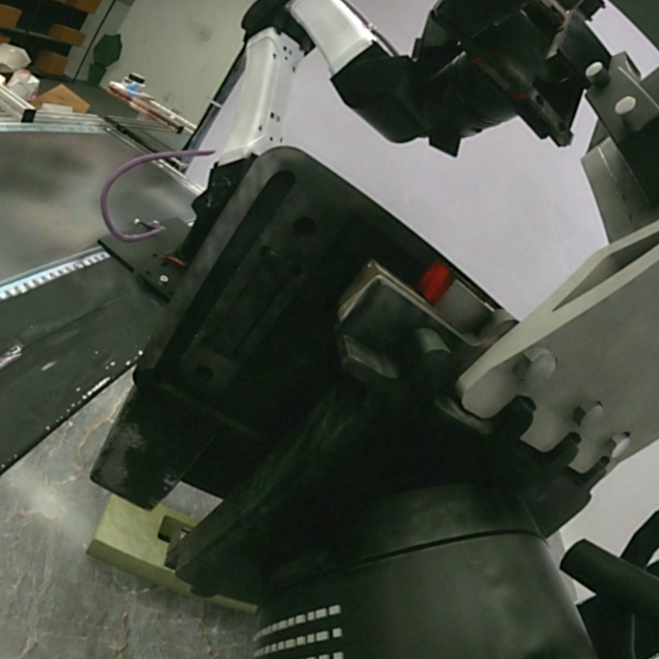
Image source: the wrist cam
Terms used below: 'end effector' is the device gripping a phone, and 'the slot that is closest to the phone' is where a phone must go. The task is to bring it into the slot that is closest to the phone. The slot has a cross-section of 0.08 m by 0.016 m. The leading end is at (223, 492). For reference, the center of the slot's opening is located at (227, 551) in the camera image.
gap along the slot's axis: 21.0 mm
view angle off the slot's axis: 30°
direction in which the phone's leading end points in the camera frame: [-0.54, 0.81, 0.24]
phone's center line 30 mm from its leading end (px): (250, 462)

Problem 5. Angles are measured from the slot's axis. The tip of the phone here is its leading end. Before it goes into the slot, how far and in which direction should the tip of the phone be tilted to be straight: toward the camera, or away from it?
8° away from the camera

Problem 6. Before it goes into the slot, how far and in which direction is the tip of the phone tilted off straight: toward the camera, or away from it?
8° toward the camera

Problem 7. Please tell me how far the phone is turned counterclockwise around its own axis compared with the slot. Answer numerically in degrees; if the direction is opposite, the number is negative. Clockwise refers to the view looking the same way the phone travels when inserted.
0
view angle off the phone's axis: 44°
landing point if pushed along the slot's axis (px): (208, 506)

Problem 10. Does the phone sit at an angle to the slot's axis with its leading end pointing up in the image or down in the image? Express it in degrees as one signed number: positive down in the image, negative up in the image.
5

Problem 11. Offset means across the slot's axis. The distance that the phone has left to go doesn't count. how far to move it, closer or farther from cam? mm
closer, 10.4 mm

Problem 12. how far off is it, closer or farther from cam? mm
farther, 10.4 mm
